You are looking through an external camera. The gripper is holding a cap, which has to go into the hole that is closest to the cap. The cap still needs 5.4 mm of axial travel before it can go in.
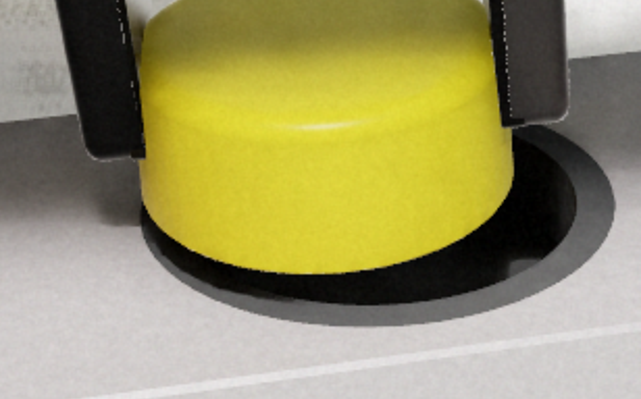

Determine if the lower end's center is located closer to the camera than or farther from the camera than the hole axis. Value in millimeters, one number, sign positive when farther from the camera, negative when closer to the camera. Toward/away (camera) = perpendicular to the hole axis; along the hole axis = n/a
-4
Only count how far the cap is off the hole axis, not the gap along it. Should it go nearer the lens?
No
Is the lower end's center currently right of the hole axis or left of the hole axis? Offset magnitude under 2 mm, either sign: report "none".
left
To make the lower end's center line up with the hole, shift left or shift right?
right
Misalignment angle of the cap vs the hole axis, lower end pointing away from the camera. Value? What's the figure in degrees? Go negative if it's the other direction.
2.1
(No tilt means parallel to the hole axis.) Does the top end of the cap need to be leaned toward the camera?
No
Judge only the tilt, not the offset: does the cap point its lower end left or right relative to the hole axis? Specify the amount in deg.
right, 1.0 deg
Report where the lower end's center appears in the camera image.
[327, 174]
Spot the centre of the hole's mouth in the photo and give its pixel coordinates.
[377, 200]
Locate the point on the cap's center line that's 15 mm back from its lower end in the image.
[320, 50]
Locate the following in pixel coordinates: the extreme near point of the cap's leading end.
[329, 275]
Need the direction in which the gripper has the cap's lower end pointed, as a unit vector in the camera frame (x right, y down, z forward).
[0.03, 0.90, 0.43]
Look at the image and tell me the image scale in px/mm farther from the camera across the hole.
4.4
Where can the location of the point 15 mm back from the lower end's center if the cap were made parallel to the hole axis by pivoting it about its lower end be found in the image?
[323, 47]
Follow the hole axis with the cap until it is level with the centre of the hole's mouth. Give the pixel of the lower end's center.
[329, 219]
